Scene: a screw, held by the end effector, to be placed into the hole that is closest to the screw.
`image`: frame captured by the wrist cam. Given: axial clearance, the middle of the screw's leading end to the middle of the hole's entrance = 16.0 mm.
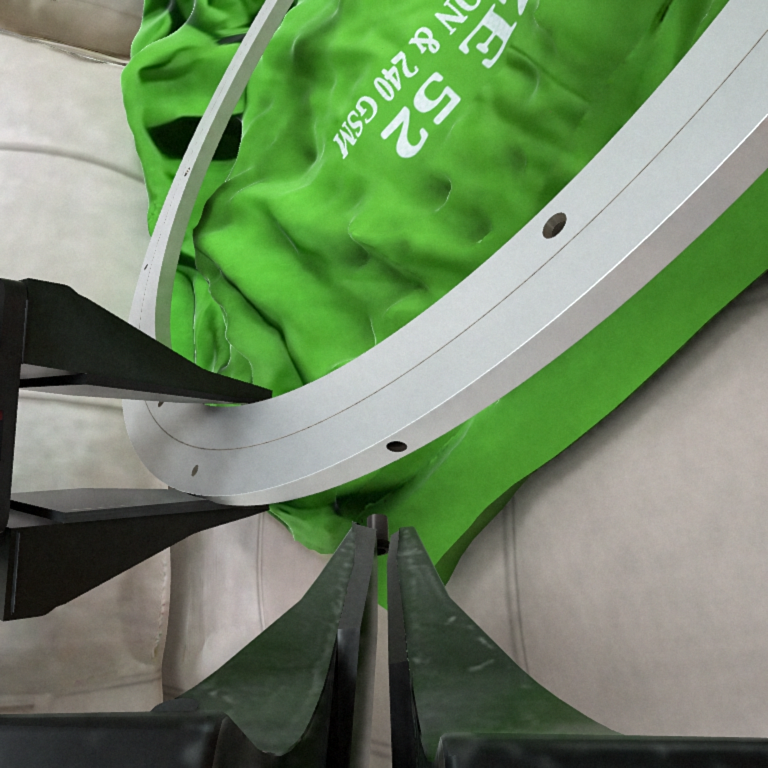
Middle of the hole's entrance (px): [396, 446]
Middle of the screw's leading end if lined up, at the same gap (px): [394, 515]
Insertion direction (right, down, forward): [0.04, -0.81, 0.59]
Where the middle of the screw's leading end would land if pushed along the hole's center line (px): [380, 450]
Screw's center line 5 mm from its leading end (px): [378, 541]
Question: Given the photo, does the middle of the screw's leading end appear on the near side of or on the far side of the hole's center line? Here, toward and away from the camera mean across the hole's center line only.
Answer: Far side
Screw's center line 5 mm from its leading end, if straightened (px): [376, 541]
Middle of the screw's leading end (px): [377, 518]
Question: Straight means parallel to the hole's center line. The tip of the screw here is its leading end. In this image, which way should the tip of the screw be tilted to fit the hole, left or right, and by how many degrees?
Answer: Right, 4.7 degrees
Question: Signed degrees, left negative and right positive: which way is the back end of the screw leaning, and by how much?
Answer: +4.7°
